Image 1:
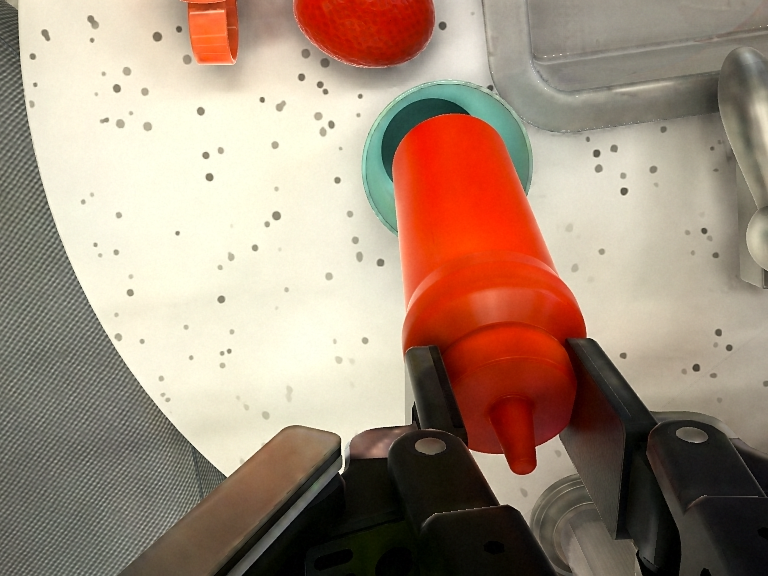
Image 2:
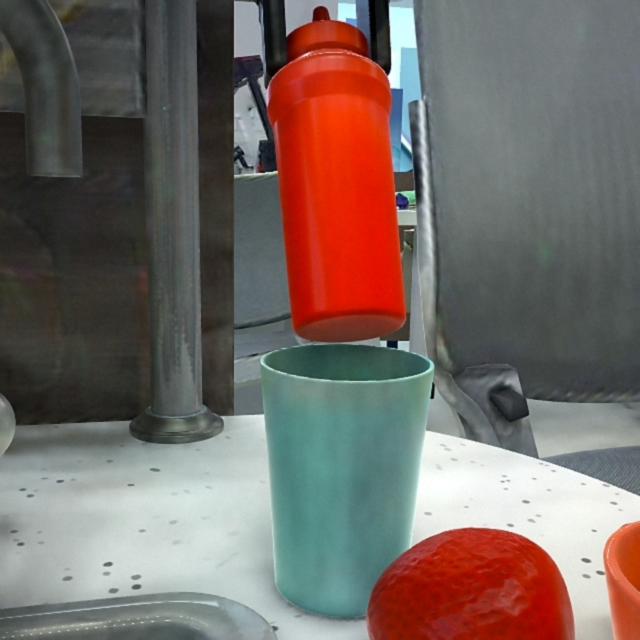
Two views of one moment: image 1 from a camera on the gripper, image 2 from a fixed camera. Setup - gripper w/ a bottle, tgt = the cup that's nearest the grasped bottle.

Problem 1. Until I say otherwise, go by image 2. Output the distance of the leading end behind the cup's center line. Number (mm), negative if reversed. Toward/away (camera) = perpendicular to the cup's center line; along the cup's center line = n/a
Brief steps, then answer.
Leading end at x=349, y=329, cup at x=346, y=360
Gap along the axis ≈ 9.1 mm
Pushed straight in, it lands at x=348, y=362
Its miss has a component of 1.6 px toward the viewer
Scale that way ≈ 0.78 px/mm
Offset = 1.6 / 0.78 = 2.1 mm
Final answer: -2.1

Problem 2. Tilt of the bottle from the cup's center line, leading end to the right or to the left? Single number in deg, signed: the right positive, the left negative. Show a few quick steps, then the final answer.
Leading end at x=349, y=329
50 mm back along its center line: x=334, y=165
If it were straight, that would be at x=354, y=141
The difference has a component of 20.6 px to the left
At about 3.61 px/mm, that's 20.6 / 3.61 = 5.7 mm
Its rear end leans asin(5.7 / 50) = 7° that way, so its leading end points to the right
Final answer: 7

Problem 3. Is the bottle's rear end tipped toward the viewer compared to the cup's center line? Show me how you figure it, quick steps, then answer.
If it were straight, the bottle would be seen about 80° from end-on
It's seen about 105° from end-on
Its rear end leans 105 - 80 = 25° away from the viewer, so its leading end points toward the viewer
Final answer: no
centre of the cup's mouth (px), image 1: x=447, y=168
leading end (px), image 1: x=449, y=163
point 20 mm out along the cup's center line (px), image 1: x=453, y=175
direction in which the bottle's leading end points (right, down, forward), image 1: [-0.07, -0.63, 0.78]
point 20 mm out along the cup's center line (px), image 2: x=348, y=288
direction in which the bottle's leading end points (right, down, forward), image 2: [0.08, 0.96, -0.28]
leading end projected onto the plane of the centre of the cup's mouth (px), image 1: x=446, y=160
